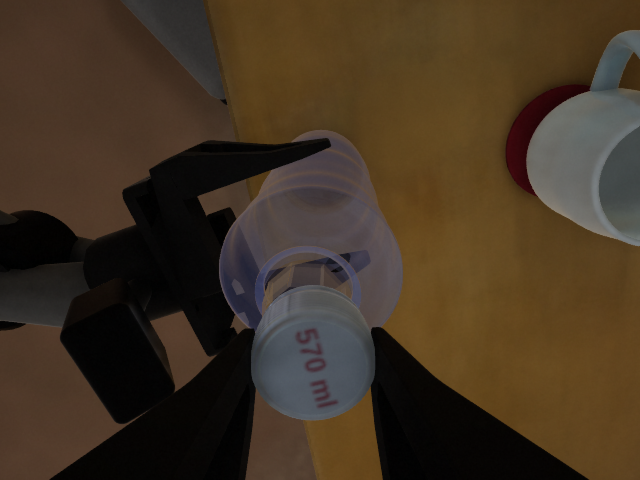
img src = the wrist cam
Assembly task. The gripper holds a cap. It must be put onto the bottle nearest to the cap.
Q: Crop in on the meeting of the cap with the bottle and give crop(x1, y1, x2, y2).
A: crop(240, 270, 410, 440)
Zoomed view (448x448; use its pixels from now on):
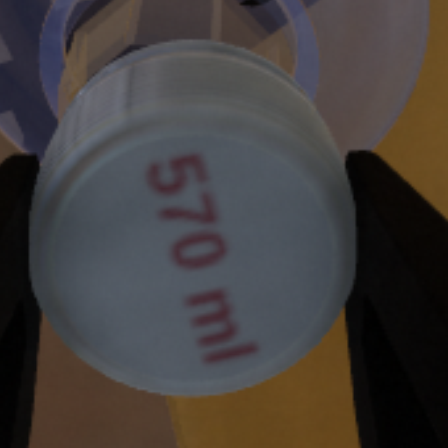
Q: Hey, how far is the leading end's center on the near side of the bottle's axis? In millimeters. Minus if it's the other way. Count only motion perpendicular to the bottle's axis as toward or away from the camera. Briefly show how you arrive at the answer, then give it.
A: Leading end at (191,169), bottle at (168,135)
Gap along the axis ≈ 4.2 mm
Pushed straight on, it lands at (192,148)
Its miss has a component of 10.9 px to the far side
Scale that way ≈ 7.39 px/mm
Offset = 10.9 / 7.39 = 1.5 mm
So: -1.5
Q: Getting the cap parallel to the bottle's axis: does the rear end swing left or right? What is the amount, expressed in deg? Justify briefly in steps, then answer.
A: Leading end at (191,169)
10 mm back along its center line: (192,215)
If it were straight, that would be at (187,223)
The difference has a component of 4.5 px right
At about 9.55 px/mm, that's 4.5 / 9.55 = 0.5 mm
Its rear end leans asin(0.5 / 10) = 3° that way, so its leading end points left
So: 3° left
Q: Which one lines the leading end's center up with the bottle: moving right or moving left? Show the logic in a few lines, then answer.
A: Leading end at (191,169), bottle at (168,135)
Gap along the axis ≈ 4.2 mm
Pushed straight on, it lands at (192,148)
Its miss has a component of 25.3 px right
Scale that way ≈ 8.56 px/mm
Offset = 25.3 / 8.56 = 3.0 mm
So: left
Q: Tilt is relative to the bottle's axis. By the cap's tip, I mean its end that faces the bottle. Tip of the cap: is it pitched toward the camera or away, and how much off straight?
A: Away, 5°
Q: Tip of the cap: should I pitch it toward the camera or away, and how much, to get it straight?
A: Toward, 5°
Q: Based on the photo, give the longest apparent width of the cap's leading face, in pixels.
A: 282
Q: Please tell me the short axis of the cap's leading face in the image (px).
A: 253
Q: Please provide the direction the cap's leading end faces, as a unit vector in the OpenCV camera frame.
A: [-0.03, -0.27, 0.96]
